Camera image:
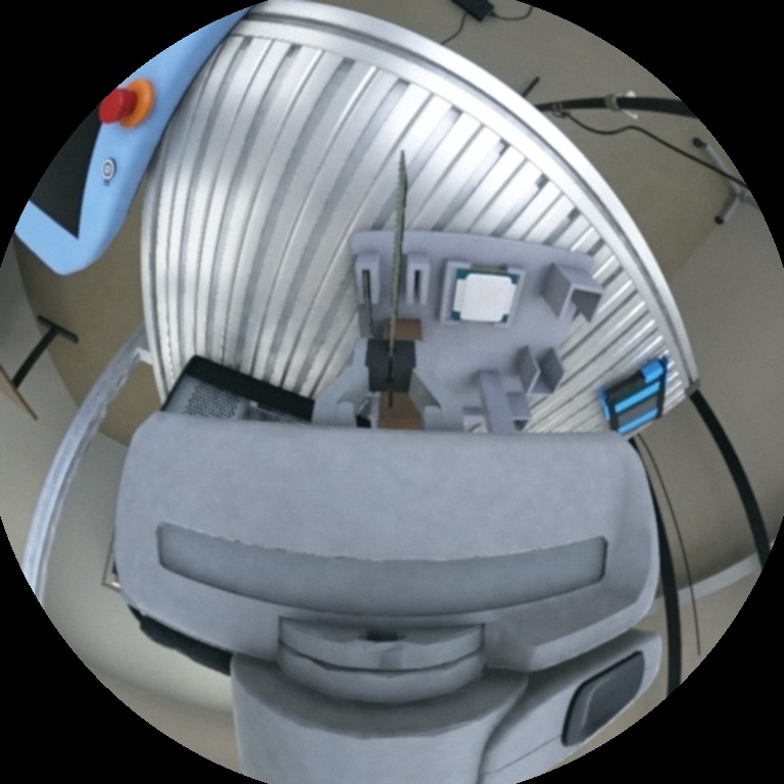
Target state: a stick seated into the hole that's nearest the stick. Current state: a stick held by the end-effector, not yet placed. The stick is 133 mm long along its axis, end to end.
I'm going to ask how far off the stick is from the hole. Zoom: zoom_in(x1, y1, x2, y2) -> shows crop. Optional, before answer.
zoom_in(230, 250, 510, 530)
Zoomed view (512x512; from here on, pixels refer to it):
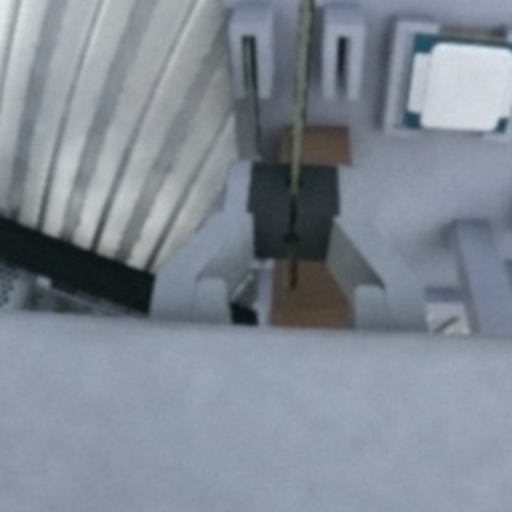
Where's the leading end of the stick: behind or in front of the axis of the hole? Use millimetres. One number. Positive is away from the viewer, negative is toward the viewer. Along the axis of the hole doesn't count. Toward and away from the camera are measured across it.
-17.0
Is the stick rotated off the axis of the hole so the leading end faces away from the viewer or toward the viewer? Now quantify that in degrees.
9 degrees away
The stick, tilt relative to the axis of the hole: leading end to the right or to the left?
Left
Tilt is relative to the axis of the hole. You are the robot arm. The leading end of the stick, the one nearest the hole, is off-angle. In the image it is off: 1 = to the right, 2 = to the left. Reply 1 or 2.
2
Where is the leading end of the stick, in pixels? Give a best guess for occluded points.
(287, 275)
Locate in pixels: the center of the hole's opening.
(294, 255)
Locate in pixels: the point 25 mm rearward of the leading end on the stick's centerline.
(290, 232)
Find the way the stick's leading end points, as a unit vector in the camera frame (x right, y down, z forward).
[-0.04, 0.52, 0.85]
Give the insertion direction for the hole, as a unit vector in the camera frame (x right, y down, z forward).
[0.00, 0.65, 0.76]
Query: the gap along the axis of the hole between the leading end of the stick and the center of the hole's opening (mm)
9.8
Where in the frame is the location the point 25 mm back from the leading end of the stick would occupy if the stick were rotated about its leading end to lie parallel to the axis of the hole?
(286, 222)
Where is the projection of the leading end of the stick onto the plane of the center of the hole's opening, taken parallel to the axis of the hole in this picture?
(288, 292)
